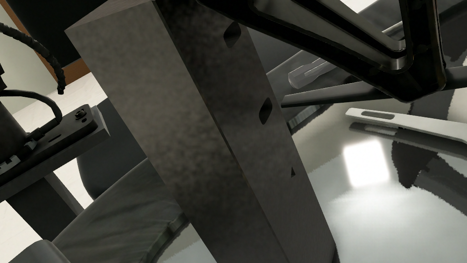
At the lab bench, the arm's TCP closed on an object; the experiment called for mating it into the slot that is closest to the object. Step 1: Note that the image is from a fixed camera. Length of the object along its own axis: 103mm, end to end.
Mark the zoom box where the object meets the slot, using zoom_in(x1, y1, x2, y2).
zoom_in(220, 40, 370, 190)
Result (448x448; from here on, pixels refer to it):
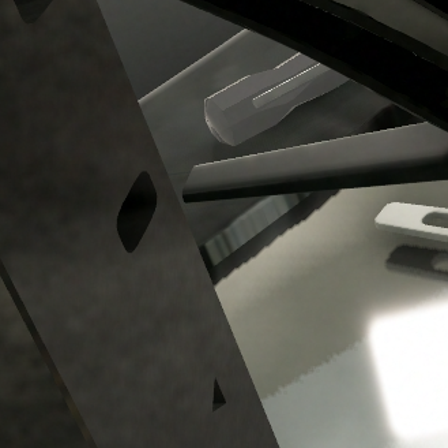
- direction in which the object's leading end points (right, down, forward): [-0.86, 0.09, 0.51]
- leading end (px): (190, 184)
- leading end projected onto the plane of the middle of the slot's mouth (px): (146, 190)
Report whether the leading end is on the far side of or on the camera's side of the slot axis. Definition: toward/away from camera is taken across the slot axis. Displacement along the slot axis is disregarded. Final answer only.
far side
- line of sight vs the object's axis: 67°
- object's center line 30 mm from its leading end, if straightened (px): (424, 151)
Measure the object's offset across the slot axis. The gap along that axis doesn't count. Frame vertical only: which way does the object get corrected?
Toward the bottom
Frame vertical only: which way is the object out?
Toward the top
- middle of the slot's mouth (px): (137, 211)
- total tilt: 1°
